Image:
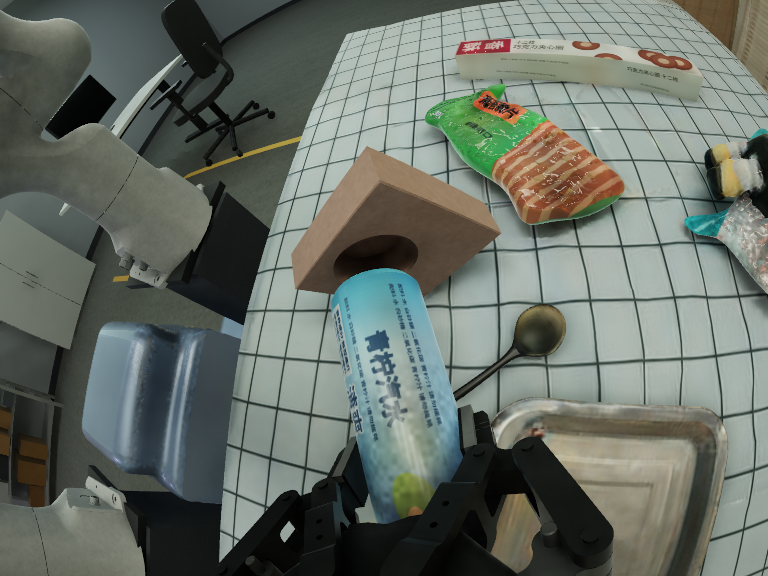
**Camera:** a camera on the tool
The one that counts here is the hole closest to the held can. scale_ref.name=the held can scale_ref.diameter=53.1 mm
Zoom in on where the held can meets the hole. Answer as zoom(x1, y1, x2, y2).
zoom(160, 166, 570, 576)
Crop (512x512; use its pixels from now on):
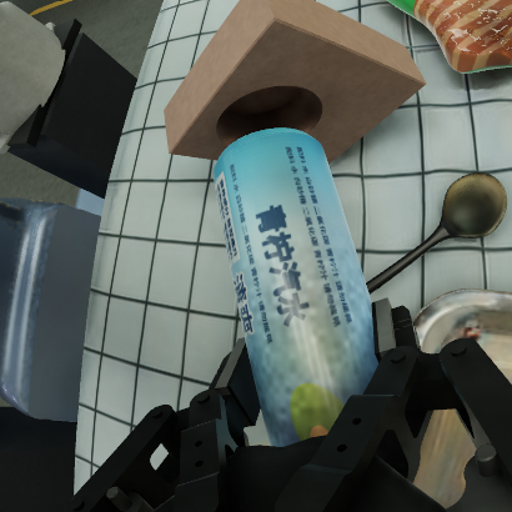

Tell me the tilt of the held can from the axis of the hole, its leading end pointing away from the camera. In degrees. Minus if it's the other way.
0

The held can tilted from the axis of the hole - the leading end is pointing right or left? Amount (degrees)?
1° right
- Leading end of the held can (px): (266,156)
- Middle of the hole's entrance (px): (270,122)
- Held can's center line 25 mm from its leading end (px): (278,203)
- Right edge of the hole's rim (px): (322,107)
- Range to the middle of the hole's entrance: 20.8 cm
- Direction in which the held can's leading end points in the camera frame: [-0.23, -0.84, 0.49]

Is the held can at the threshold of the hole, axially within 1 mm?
No
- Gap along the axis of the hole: 18.1 mm
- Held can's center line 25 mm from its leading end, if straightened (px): (279,202)
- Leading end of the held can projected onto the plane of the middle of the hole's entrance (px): (258,125)
